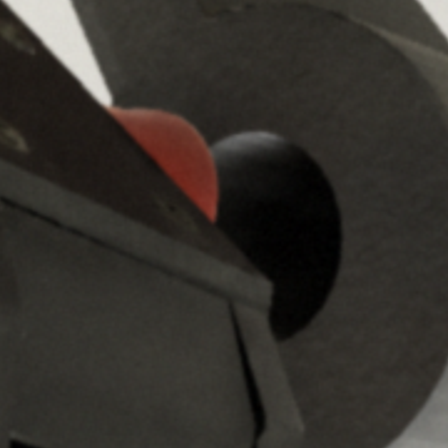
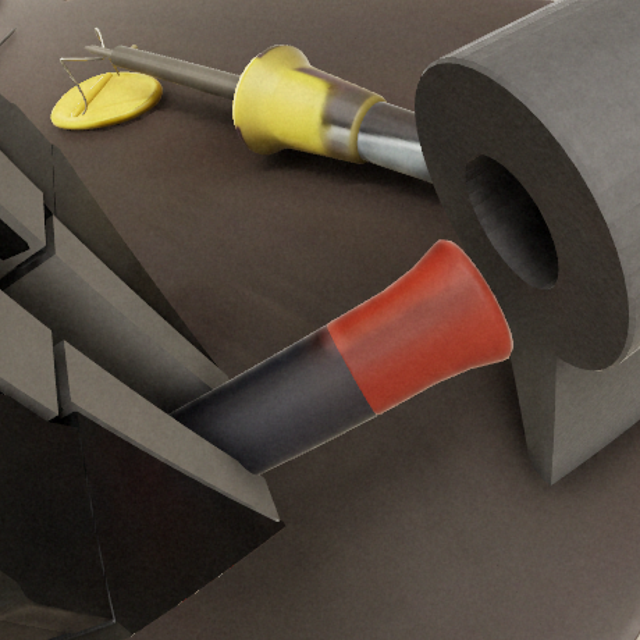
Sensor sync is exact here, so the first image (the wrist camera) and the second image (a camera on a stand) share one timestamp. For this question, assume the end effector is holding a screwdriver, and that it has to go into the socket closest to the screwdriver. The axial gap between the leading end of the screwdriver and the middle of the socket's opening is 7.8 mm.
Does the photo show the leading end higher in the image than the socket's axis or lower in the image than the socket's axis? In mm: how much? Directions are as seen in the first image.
0.7 mm higher
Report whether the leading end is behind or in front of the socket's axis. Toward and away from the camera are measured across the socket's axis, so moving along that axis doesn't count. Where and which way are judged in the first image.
Behind
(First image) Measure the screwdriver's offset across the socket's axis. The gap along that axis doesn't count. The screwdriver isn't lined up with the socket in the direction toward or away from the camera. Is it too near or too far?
Too far
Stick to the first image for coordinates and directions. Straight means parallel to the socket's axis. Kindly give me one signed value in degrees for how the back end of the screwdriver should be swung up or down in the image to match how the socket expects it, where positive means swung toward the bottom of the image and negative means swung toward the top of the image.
+5°
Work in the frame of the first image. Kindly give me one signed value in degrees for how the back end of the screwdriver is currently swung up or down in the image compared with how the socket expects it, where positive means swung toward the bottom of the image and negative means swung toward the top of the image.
-5°
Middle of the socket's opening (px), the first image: [249, 238]
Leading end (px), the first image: [145, 203]
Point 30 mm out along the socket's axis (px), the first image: [12, 178]
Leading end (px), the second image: [478, 296]
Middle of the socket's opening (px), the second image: [509, 223]
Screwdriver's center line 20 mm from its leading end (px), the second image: [333, 380]
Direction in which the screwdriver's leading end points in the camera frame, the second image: [0.87, -0.49, -0.04]
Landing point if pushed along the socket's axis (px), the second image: [529, 263]
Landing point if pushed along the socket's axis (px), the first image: [201, 217]
